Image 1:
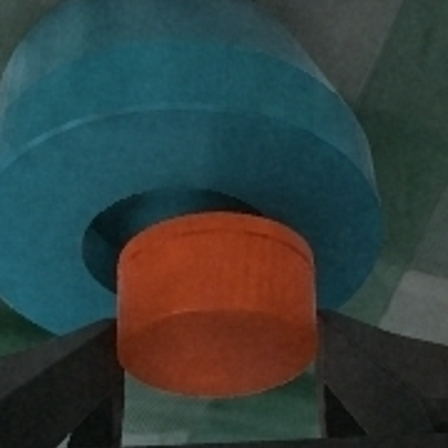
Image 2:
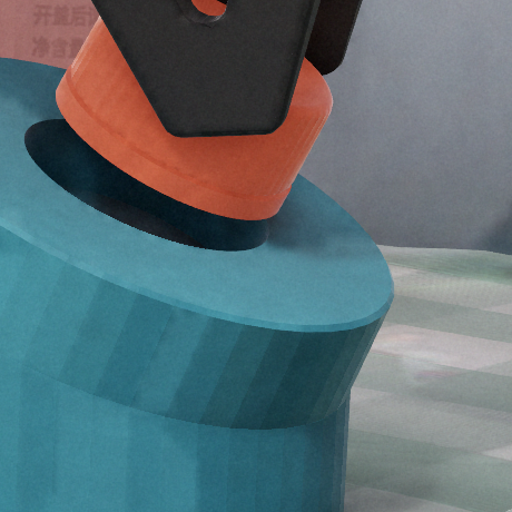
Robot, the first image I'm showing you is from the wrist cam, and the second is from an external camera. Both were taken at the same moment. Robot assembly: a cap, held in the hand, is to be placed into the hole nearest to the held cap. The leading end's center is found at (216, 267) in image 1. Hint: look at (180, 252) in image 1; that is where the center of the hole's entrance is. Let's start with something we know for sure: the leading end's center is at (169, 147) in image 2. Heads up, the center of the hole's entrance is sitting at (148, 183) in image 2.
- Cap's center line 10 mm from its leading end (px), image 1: (217, 321)
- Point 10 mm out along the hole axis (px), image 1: (180, 301)
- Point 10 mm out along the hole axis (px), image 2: (177, 116)
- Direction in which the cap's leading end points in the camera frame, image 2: [-0.49, 0.82, 0.30]
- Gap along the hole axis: 3.7 mm
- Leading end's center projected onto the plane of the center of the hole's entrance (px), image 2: (159, 171)
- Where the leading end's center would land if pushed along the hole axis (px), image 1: (216, 250)
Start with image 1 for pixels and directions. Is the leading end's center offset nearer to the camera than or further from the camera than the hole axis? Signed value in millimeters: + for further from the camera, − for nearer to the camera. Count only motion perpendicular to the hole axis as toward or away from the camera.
-0.5
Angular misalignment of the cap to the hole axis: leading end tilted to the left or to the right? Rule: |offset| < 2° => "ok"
ok
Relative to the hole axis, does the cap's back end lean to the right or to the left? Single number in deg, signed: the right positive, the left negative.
0
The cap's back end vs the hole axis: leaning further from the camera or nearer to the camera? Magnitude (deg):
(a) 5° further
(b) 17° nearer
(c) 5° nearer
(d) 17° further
a
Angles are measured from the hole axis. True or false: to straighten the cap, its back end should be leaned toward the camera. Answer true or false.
true
